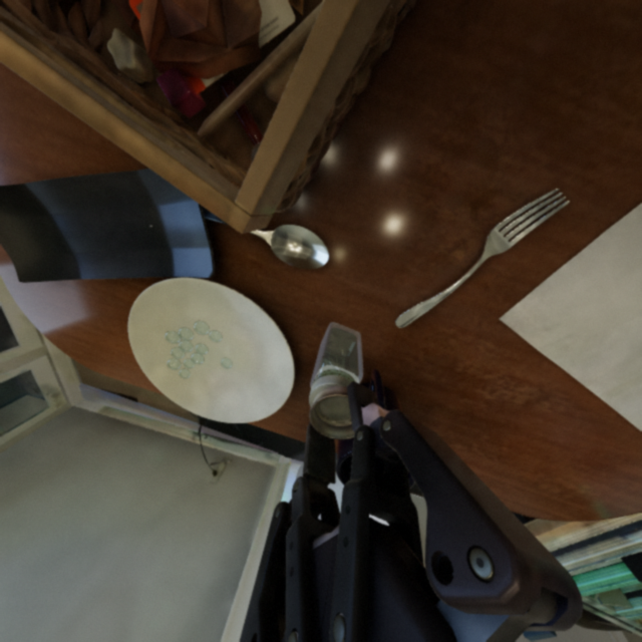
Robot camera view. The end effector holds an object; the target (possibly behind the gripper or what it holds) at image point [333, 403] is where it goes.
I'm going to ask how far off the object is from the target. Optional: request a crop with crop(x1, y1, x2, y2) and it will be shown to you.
crop(270, 340, 390, 460)
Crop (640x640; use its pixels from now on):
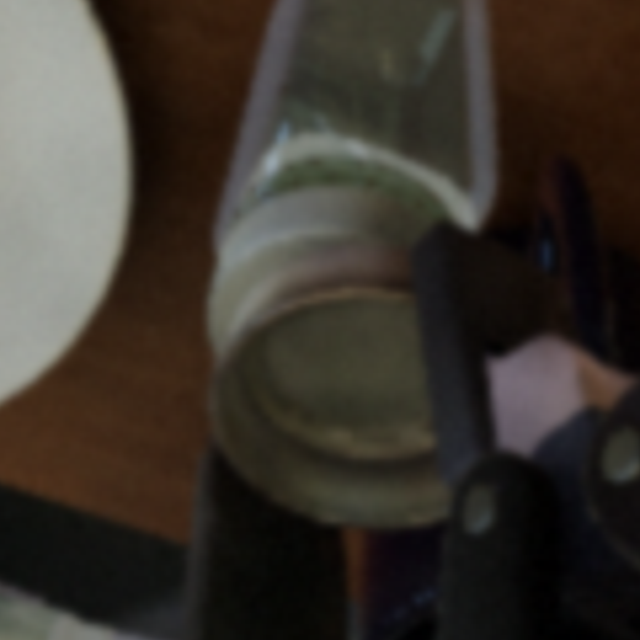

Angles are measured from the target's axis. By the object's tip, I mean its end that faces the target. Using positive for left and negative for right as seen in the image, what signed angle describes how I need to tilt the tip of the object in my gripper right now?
-3°

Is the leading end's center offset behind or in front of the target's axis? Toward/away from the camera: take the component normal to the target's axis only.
In front

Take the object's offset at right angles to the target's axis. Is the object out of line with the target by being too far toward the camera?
Yes

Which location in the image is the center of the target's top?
(336, 338)

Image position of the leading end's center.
(369, 353)

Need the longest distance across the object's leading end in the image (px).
283 px

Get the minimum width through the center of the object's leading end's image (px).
215 px

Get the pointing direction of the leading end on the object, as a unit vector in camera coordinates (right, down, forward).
[0.08, -0.39, 0.92]

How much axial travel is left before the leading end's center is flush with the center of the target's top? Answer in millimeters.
6.3 mm

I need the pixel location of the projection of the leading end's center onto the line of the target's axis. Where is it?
(333, 371)

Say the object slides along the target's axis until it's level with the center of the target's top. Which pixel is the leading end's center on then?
(372, 320)

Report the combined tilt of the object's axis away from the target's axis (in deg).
4°
